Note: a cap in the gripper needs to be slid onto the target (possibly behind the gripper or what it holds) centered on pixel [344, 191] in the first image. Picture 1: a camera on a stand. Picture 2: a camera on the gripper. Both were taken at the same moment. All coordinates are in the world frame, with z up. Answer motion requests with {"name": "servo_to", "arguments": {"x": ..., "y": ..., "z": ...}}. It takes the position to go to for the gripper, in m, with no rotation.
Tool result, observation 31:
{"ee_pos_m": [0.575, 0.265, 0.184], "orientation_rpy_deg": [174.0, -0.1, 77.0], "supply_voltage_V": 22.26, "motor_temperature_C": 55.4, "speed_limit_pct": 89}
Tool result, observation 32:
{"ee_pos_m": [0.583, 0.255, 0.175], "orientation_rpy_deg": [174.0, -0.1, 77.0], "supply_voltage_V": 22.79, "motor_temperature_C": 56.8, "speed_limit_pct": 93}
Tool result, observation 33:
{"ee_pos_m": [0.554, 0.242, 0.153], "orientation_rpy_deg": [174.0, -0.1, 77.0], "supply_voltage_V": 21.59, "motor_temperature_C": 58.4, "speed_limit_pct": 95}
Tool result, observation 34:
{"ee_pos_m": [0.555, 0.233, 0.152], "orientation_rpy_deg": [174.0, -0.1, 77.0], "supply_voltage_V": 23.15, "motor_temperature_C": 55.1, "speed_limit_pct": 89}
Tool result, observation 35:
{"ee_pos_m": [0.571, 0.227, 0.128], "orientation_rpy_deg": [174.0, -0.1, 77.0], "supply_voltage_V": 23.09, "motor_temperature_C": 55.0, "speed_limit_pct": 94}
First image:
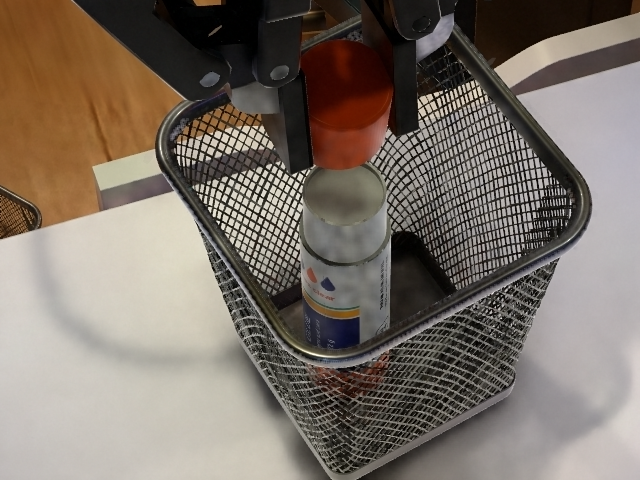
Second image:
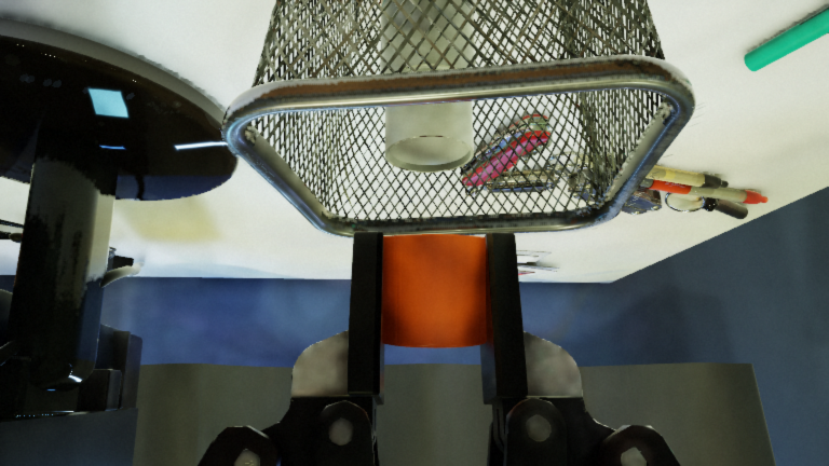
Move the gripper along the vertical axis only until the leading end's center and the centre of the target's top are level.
{"name": "servo_to", "arguments": {"x": 0.571, "y": 0.227, "z": 0.103}}

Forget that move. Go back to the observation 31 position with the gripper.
{"name": "servo_to", "arguments": {"x": 0.575, "y": 0.265, "z": 0.184}}

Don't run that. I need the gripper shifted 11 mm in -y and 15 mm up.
{"name": "servo_to", "arguments": {"x": 0.571, "y": 0.216, "z": 0.143}}
